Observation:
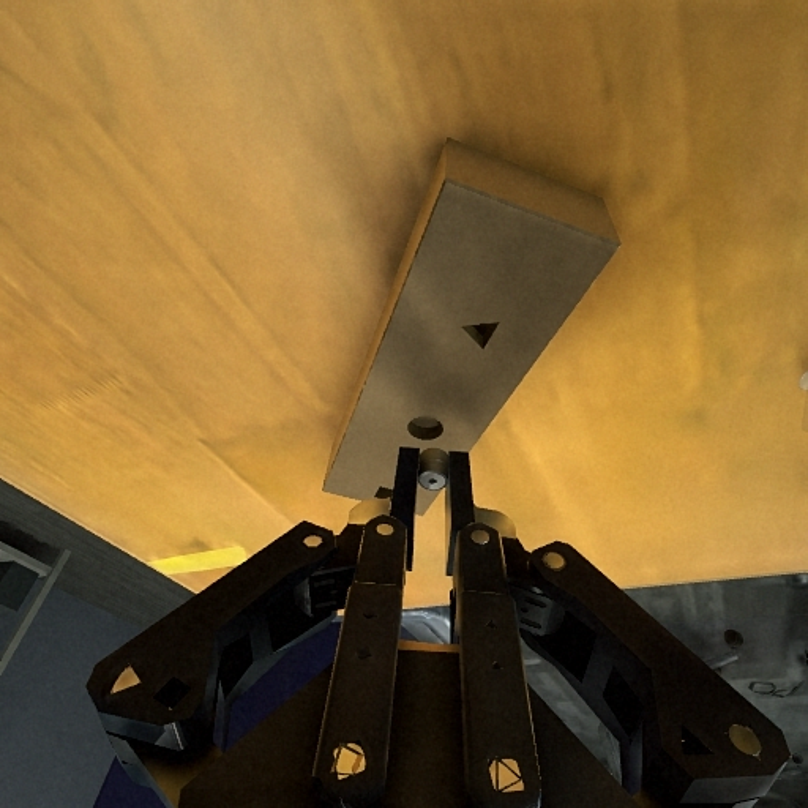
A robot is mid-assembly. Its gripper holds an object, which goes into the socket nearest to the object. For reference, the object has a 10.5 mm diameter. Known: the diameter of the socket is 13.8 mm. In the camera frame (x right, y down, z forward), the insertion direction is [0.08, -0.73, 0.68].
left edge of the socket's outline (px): x=407, y=427
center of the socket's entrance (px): x=425, y=428
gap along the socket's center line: 18 mm
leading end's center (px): x=434, y=457
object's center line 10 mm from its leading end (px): x=432, y=479
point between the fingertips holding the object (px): x=433, y=472
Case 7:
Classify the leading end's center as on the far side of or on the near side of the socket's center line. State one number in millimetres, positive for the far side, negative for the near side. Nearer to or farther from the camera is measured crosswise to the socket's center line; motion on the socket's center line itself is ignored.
-6
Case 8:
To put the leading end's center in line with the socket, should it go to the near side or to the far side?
far side
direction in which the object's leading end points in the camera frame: [0.09, -0.66, 0.75]
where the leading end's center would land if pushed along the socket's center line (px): x=436, y=418
